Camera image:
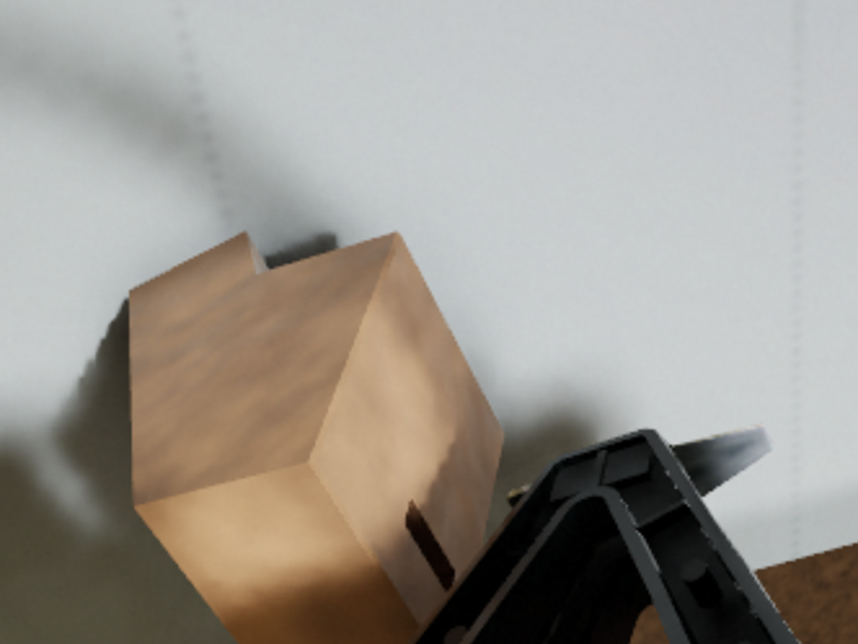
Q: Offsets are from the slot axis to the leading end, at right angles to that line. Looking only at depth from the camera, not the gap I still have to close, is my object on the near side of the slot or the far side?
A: It's on the near side.
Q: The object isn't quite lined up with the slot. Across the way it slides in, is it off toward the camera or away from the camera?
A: toward
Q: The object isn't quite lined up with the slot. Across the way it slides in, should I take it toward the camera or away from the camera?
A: away
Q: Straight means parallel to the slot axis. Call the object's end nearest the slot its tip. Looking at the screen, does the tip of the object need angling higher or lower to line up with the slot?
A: Higher
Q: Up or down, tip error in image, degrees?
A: Down 5.4°
